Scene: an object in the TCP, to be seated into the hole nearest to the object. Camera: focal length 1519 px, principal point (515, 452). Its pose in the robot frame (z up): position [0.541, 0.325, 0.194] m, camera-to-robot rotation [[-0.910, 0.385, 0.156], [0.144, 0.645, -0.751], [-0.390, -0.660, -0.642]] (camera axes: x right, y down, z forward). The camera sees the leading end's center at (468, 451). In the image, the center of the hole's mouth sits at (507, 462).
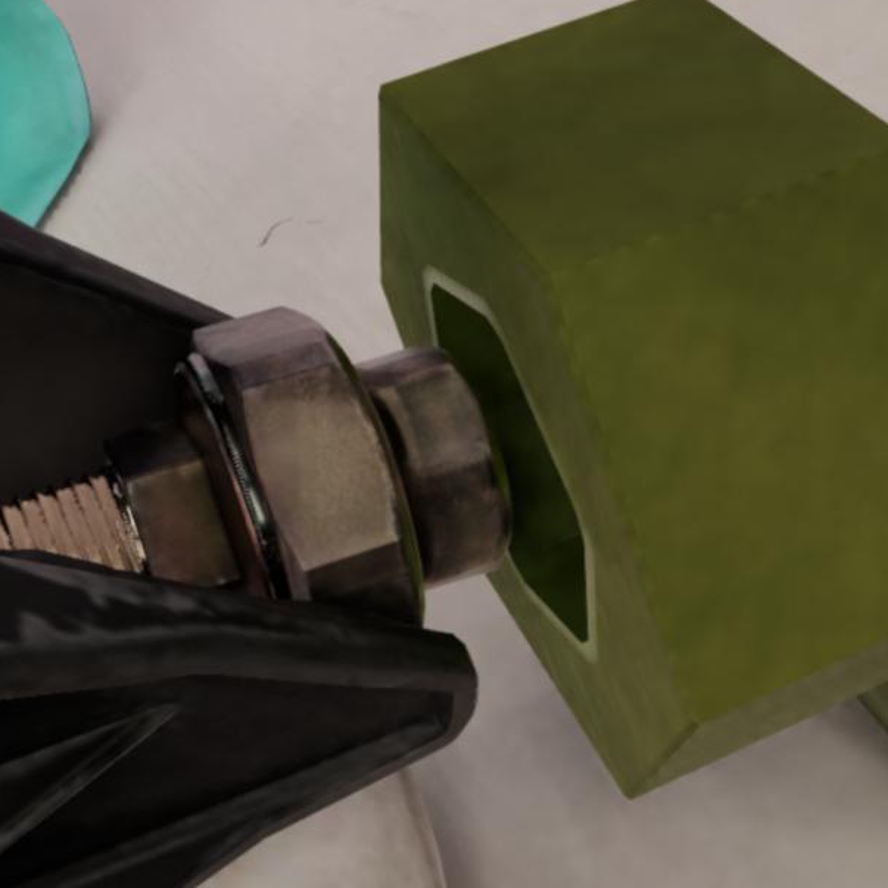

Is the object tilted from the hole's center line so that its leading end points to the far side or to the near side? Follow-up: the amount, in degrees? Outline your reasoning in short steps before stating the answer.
If it were straight, the object would be seen about 79° from end-on
It's seen about 74° from end-on
Its back end leans 79 - 74 = 5° to the near side, so its leading end points to the far side
=> Far side, 5°
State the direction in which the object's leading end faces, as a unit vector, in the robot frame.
[-0.89, -0.29, -0.36]
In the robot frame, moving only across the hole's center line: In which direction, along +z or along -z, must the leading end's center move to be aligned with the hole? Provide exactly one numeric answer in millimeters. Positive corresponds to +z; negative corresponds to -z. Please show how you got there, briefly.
Move toward the bottom of the picture ≈ 2.8 mm, along [0.02, 0.65, -0.76]
Move to the far side ≈ 2.9 mm, along [0.37, -0.71, -0.60]
z: 2.8 × -0.76 + 2.9 × -0.6 = -3.9 mm
=> -3.9
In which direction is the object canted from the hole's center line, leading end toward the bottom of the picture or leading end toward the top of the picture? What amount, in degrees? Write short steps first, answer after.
Leading end at (468, 451)
30 mm back along its center line: (213, 532)
If it were straight, that would be at (218, 550)
The difference has a component of 18.2 px toward the top of the picture
At about 9.2 px/mm, that's 18.2 / 9.2 = 2.0 mm
Its back end leans asin(2.0 / 30) = 4° that way, so its leading end points toward the bottom of the picture
=> Down, 4°
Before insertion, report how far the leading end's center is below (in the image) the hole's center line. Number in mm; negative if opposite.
-2.8
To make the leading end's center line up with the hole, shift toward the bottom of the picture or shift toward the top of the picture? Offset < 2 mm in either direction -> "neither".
Down
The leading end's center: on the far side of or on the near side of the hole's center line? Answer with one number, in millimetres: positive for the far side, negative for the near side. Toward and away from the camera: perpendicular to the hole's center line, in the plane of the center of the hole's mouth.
-2.9
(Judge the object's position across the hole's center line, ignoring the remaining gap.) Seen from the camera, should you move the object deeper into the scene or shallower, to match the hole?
Deeper
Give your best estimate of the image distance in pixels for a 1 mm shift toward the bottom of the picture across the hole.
8.6
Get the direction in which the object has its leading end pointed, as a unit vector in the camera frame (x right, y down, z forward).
[0.91, -0.29, 0.30]
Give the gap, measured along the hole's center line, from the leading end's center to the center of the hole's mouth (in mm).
4.4 mm
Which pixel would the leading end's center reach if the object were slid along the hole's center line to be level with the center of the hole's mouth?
(503, 437)
